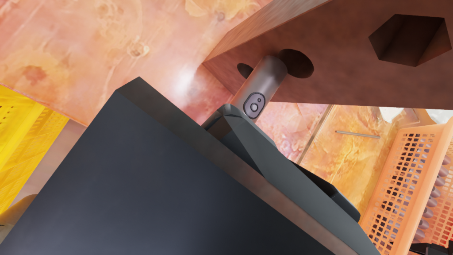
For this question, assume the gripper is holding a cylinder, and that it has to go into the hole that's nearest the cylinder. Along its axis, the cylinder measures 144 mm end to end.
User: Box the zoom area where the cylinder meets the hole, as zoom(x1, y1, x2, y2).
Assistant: zoom(210, 10, 350, 150)
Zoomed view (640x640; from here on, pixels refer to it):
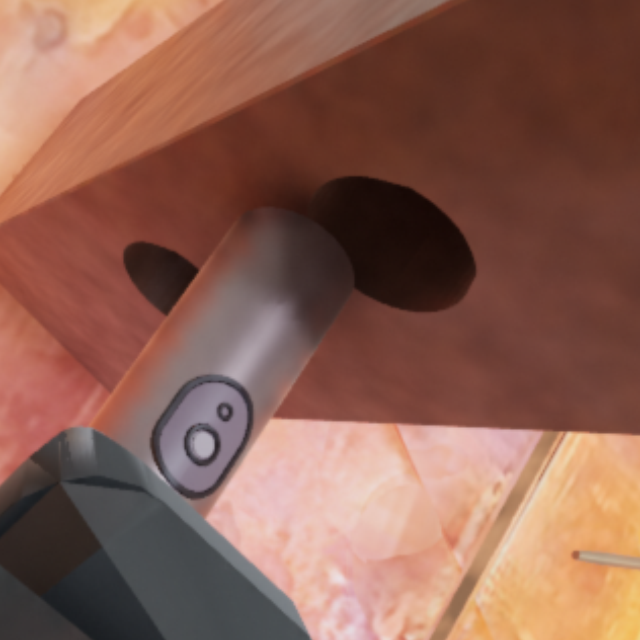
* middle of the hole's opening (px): (387, 247)
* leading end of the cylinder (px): (290, 262)
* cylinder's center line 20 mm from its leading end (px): (229, 351)
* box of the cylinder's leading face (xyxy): [230, 207, 354, 312]
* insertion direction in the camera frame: [0.60, -0.79, 0.15]
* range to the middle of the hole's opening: 15.0 cm
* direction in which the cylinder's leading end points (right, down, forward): [0.55, -0.79, 0.26]
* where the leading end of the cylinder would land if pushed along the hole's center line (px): (306, 240)
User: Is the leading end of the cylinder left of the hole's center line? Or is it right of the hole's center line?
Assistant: left
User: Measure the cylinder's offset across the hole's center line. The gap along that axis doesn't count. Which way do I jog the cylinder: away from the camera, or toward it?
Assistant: toward
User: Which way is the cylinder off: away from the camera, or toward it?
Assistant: away
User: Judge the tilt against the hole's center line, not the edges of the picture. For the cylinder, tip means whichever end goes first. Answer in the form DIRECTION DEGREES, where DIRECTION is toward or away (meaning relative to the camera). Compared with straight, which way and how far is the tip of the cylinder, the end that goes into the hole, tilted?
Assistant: away 6
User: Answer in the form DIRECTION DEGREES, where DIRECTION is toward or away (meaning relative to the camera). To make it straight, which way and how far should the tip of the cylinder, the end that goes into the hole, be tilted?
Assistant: toward 6
